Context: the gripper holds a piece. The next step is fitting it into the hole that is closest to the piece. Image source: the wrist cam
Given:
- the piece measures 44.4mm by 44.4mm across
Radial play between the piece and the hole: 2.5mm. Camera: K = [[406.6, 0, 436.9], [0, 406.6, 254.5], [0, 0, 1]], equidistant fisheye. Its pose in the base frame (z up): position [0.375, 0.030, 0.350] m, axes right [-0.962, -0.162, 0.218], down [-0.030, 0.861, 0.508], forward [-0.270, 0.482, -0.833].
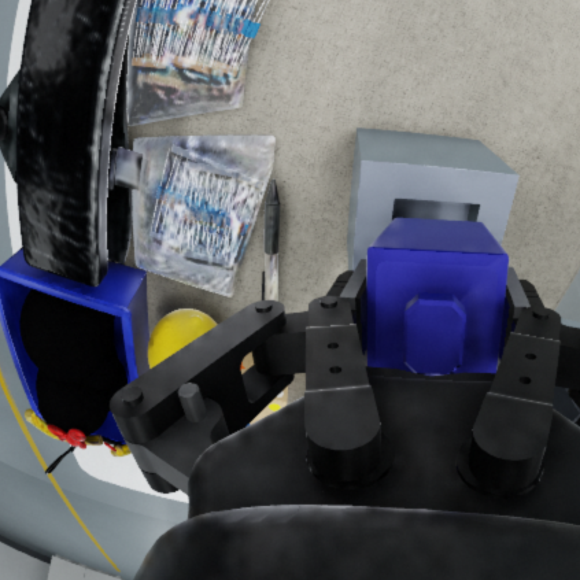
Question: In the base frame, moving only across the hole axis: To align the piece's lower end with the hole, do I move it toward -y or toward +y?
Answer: +y
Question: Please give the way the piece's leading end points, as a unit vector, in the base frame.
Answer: [-0.26, 0.29, -0.92]
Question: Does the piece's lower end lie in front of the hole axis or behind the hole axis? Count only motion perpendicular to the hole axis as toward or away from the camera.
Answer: In front
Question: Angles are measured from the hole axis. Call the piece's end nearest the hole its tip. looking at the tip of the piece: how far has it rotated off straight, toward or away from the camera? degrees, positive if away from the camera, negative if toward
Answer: +23°
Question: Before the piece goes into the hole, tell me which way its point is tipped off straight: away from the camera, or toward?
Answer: Away
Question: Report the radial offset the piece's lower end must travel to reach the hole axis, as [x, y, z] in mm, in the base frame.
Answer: [-4.6, 3.5, 0.0]
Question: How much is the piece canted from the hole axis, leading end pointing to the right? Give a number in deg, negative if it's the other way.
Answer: 5
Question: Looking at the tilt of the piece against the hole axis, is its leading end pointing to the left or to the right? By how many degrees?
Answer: Right, 5°
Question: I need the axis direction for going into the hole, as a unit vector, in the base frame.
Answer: [0.00, 0.00, -1.00]
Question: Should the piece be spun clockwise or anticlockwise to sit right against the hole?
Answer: clockwise
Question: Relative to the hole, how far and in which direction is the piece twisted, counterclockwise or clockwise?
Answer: It's twisted 4° counterclockwise.
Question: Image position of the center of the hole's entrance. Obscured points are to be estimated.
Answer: x=431, y=240
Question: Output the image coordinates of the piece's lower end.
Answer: x=436, y=263
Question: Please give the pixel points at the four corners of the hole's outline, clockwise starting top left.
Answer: x=394, y=197, x=480, y=203, x=463, y=276, x=384, y=275
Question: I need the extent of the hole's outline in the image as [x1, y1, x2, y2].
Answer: [384, 197, 480, 276]
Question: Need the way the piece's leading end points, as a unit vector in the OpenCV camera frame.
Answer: [0.01, -0.21, 0.98]
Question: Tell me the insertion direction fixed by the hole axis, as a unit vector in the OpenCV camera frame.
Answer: [-0.22, -0.51, 0.83]
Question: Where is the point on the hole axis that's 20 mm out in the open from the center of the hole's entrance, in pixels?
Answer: x=439, y=258
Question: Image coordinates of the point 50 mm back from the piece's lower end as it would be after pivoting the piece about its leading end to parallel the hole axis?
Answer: x=463, y=327
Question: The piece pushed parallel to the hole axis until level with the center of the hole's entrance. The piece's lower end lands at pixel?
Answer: x=424, y=234
